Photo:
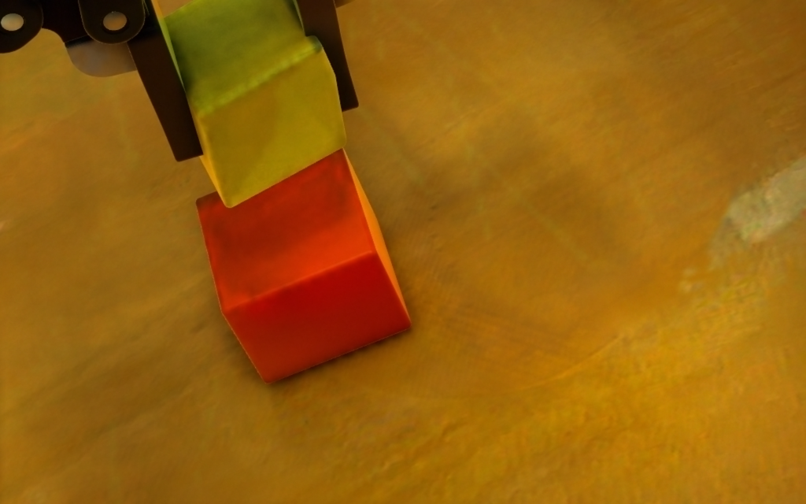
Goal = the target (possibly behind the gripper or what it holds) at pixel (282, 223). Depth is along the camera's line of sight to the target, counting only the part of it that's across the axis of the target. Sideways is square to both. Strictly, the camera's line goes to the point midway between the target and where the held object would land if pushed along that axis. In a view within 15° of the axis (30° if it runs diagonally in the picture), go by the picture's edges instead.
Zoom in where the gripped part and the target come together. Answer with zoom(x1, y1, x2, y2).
zoom(70, 0, 470, 400)
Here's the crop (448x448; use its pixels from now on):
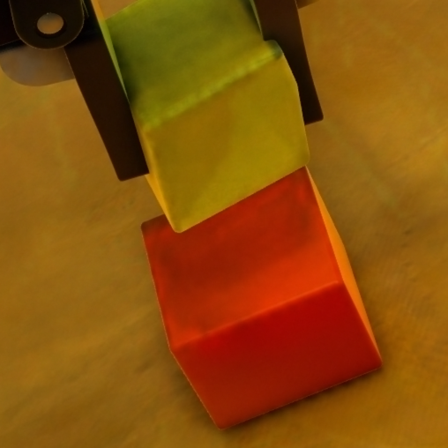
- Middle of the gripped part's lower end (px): (215, 148)
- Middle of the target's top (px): (237, 250)
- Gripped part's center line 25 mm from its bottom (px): (171, 58)
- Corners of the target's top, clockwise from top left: (134, 221), (302, 155), (347, 281), (168, 351)
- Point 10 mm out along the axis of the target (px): (221, 219)
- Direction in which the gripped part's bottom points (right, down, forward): [0.27, 0.63, 0.73]
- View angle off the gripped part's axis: 48°
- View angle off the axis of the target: 44°
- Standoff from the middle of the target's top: 23.0 mm
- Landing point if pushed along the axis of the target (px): (252, 224)
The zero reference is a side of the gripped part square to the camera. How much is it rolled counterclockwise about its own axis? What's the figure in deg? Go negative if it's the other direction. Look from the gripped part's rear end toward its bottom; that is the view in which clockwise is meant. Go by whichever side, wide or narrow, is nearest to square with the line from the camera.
3
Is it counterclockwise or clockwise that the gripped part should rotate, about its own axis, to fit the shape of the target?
Clockwise
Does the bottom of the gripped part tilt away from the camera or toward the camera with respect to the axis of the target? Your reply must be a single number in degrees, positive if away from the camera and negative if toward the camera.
-1
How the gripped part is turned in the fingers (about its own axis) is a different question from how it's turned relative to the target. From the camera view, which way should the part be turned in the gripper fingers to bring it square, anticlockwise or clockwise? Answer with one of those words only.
clockwise
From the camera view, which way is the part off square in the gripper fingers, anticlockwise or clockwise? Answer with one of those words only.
anticlockwise
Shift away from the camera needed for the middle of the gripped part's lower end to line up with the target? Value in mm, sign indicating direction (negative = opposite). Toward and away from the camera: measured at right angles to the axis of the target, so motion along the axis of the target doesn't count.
-4.9
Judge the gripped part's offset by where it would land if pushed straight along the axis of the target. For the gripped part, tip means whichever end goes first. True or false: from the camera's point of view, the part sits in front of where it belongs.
False
